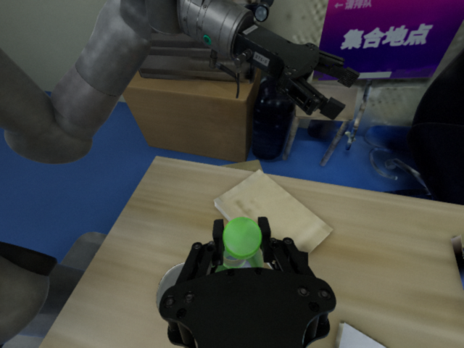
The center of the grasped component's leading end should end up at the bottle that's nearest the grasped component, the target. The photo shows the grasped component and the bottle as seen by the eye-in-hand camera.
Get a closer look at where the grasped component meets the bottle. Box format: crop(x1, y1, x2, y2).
crop(200, 190, 300, 290)
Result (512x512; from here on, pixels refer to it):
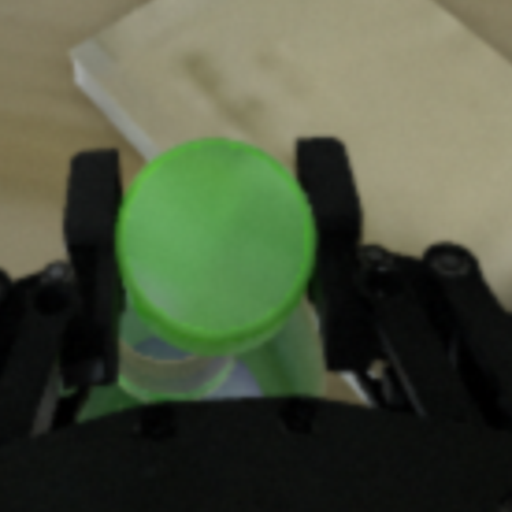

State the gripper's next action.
Swing the grasped component's top 8 degrees away from the viewer, pivoting on its bottom. Move the grasped component 8 mm to the left and 2 mm toward the viewer. Then guide it straight on.
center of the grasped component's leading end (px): [213, 255]
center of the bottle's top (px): [168, 292]
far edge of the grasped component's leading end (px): [206, 162]
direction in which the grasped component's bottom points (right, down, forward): [0.05, 0.47, 0.88]
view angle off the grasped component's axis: 10 degrees
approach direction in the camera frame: [0.04, 0.60, 0.80]
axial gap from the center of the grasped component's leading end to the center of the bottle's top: 11 mm
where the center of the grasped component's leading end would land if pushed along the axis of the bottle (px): [214, 278]
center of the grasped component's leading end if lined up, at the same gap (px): [165, 270]
